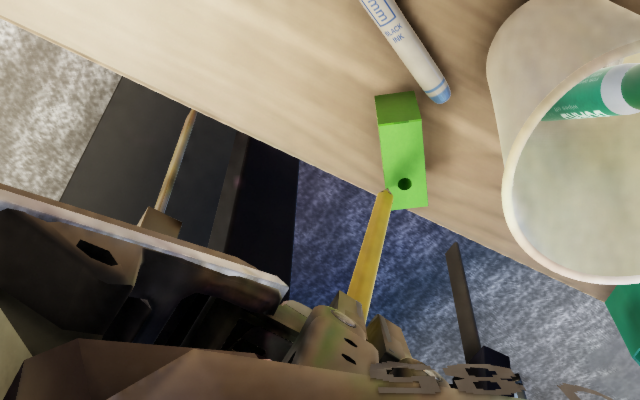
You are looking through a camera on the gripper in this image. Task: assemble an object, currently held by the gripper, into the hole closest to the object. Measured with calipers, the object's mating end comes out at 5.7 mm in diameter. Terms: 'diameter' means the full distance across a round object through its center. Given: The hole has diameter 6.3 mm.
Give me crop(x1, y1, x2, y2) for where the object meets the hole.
crop(340, 140, 440, 240)
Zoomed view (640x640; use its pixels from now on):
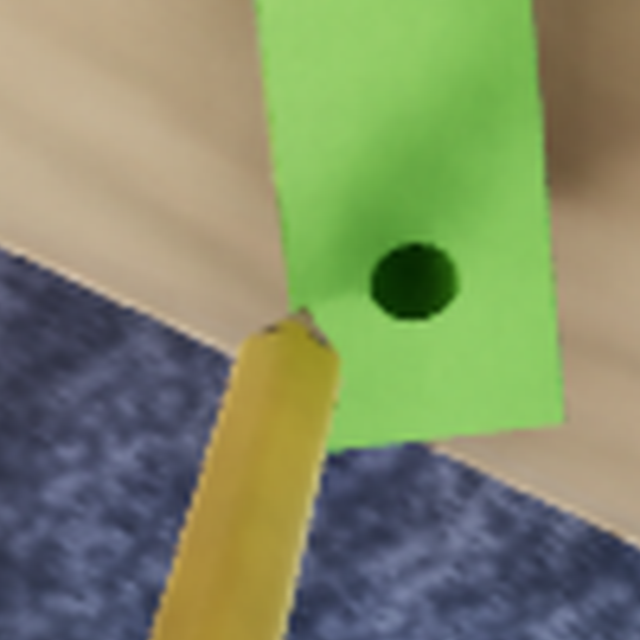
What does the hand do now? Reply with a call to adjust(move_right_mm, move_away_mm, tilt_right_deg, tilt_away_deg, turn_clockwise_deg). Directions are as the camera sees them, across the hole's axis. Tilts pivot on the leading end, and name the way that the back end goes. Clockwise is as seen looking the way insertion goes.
adjust(7.8, -0.3, 6, 17, 0)
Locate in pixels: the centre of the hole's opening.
[414, 282]
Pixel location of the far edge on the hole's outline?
[420, 320]
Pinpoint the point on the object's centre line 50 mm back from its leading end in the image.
[244, 538]
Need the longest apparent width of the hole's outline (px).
91 px
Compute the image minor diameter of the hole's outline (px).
76 px
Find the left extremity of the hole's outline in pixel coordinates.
[369, 289]
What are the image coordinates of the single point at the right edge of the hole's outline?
[459, 275]
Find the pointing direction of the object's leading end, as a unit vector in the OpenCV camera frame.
[0.16, -0.29, 0.94]
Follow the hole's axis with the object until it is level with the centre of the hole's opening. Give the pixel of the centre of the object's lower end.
[303, 303]
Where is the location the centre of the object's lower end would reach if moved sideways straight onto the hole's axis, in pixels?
[415, 288]
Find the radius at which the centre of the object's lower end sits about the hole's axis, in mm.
8 mm
